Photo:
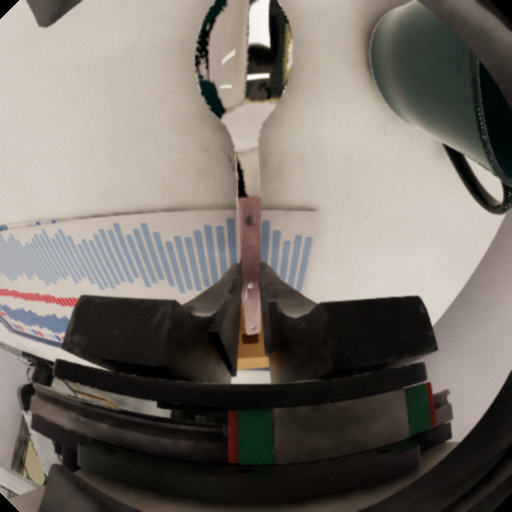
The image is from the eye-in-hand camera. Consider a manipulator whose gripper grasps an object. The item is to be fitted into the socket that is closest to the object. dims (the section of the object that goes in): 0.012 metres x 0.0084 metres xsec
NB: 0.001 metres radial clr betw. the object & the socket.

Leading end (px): (252, 331)
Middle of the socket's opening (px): (250, 338)
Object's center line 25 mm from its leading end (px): (251, 312)
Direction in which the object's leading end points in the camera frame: [0.01, 0.79, 0.61]
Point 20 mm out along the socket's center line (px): (250, 325)
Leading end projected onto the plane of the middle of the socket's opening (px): (252, 338)
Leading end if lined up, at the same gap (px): (250, 332)

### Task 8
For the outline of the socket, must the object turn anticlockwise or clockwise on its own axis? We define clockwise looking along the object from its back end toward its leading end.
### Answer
Clockwise

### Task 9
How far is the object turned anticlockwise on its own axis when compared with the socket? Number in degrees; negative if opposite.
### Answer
8

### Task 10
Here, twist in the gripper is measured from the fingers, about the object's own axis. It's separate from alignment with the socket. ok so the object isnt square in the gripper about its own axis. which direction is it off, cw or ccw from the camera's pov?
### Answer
ccw

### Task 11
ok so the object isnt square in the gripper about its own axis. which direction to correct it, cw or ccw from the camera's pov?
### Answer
cw

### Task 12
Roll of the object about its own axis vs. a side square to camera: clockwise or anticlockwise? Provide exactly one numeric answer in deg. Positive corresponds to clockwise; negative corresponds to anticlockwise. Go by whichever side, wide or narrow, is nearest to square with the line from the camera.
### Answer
-12

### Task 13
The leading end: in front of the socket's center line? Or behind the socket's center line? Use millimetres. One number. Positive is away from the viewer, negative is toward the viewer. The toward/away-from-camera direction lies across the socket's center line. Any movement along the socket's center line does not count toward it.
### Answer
0

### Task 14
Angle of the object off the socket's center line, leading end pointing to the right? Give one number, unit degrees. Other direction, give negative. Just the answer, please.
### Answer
1

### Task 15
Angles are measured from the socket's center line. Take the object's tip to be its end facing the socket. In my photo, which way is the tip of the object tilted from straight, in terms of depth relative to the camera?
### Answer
Toward the camera
